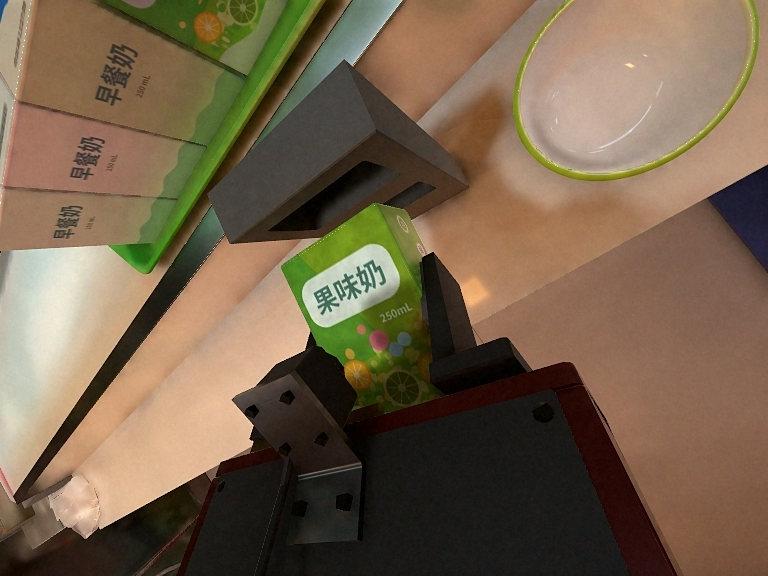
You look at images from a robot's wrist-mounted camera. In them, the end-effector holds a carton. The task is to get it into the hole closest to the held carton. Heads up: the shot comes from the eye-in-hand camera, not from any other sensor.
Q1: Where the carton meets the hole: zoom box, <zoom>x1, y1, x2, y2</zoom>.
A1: <zoom>170, 110, 580, 520</zoom>
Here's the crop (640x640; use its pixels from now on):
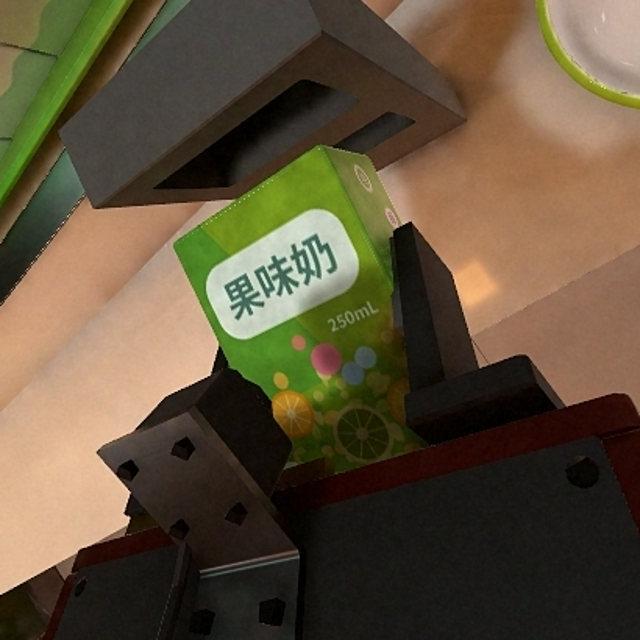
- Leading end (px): x=271, y=196
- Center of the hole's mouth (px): x=258, y=144
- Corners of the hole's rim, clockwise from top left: x=149, y=190, x=304, y=76, x=363, y=99, x=229, y=187
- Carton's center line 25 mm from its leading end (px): x=302, y=260
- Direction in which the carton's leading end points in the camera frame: [-0.44, -0.90, 0.03]
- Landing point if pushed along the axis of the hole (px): x=251, y=152
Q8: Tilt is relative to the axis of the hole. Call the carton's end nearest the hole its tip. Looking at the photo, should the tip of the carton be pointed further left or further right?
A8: It should be pointed further right.
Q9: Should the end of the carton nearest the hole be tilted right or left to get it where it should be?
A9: right
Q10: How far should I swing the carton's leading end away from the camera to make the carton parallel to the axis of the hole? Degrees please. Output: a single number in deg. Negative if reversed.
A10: -2
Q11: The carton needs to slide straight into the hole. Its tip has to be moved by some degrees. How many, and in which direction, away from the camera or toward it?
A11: 2 degrees, toward the camera.
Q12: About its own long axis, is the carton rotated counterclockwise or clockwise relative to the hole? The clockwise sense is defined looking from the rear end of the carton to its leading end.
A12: Clockwise
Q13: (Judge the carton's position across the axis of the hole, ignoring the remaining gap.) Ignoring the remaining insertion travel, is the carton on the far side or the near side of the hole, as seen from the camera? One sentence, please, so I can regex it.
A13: It is on the far side.
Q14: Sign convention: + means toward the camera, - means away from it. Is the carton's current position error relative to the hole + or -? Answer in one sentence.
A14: The error is -.
